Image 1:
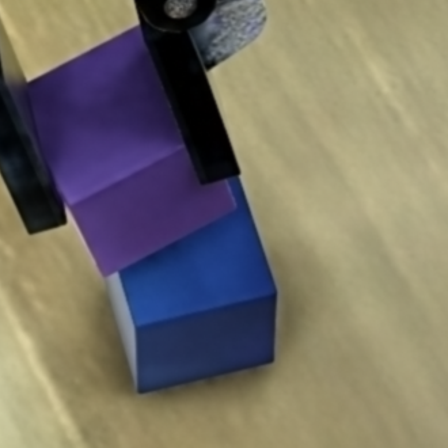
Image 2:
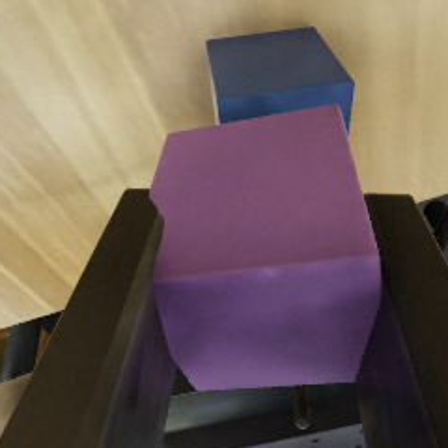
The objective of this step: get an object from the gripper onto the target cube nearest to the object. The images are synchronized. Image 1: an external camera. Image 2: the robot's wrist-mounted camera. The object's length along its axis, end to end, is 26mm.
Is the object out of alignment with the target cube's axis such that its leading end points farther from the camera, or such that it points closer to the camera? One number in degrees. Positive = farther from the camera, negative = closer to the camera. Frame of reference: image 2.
4
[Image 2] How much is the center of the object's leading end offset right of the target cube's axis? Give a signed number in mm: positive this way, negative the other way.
-5.4
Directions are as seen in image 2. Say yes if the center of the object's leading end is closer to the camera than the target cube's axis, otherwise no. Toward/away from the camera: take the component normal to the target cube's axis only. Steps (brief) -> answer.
Image 2: leading end at (267, 180), target cube at (287, 145)
Image 1: leading end at (139, 188), target cube at (187, 248)
Let g be the gap along the axis, d the offset away from image 2's camera, and s the offset to the right in image 2
s ≈ -5.4 mm
In image 2 it looks 4.1 mm out along the axis: 0.67 g + 0.74 d + 0.04 s = 4.1
In image 1 it looks 10.2 mm out along the axis: 0.51 g - 0.76 d + 0.41 s = 10.2
Solving: g = 14.1 mm, d = -6.9 mm
Final answer: yes
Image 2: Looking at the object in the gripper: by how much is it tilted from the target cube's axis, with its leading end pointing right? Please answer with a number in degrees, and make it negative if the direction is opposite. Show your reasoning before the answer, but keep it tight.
Leading end at (267, 180)
20 mm back along its center line: (268, 294)
If it were straight, that would be at (300, 293)
The difference has a component of 30.2 px left
At about 8.1 px/mm, that's 30.2 / 8.1 = 3.7 mm
Its back end leans asin(3.7 / 20) = 11° that way, so its leading end points right
Final answer: 11
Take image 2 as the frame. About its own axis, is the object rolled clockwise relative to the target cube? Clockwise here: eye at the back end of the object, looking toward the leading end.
no
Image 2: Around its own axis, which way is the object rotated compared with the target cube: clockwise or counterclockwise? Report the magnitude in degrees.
counterclockwise, 10 degrees
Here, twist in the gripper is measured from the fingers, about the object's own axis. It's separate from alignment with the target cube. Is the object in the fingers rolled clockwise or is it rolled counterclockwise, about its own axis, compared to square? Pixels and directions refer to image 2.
counterclockwise
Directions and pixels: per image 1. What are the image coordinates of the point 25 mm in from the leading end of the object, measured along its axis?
(106, 113)
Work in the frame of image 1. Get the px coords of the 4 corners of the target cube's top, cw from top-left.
(97, 204), (239, 171), (279, 294), (134, 328)
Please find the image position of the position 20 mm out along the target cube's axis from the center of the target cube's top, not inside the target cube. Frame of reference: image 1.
(187, 187)
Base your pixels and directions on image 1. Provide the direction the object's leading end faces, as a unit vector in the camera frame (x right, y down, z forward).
[0.24, 0.50, 0.84]
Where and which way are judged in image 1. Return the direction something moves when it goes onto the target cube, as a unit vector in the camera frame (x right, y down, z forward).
[0.04, 0.53, 0.85]
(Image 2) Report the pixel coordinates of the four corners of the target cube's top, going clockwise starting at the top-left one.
(216, 100), (357, 80), (344, 181), (228, 200)
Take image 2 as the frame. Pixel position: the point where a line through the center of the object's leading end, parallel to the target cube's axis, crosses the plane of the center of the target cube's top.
(251, 128)
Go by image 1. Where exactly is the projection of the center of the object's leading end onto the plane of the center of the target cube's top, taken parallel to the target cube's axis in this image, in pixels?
(141, 231)
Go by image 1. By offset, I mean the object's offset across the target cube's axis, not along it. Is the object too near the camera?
No
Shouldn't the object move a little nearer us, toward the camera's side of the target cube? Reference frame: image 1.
Yes
